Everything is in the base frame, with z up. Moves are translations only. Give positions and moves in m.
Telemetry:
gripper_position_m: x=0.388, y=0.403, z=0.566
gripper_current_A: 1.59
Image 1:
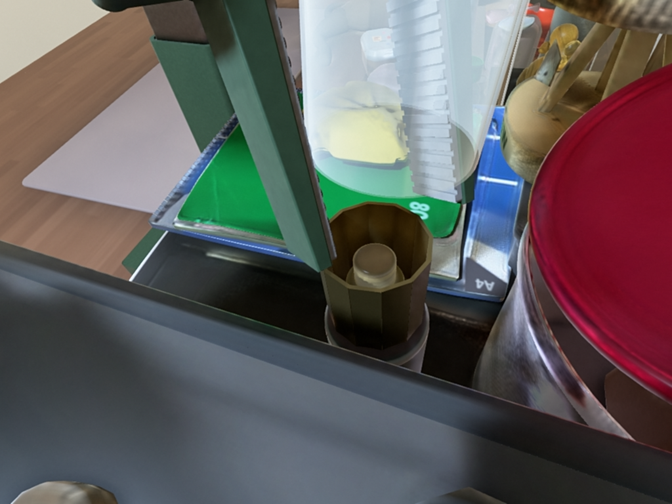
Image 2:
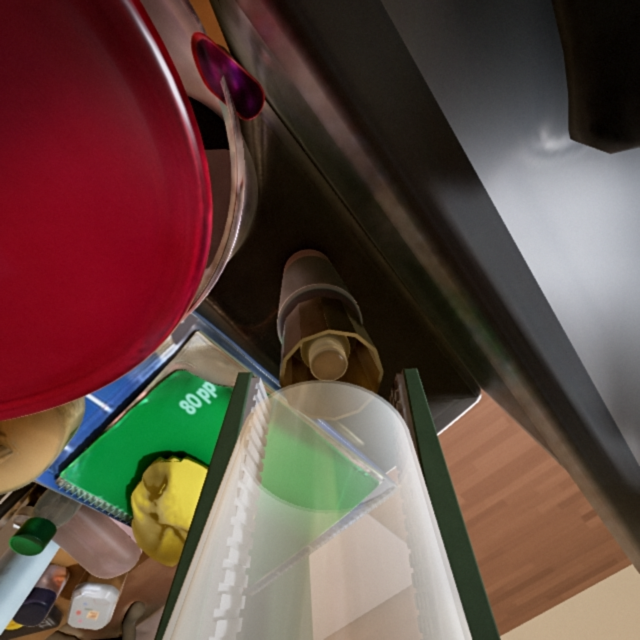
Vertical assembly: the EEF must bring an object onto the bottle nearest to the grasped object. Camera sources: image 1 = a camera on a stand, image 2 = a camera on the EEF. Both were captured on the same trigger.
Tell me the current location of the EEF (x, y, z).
x=0.388, y=0.403, z=0.566
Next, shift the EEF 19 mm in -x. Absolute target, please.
x=0.369, y=0.403, z=0.566
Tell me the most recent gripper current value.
1.59 A
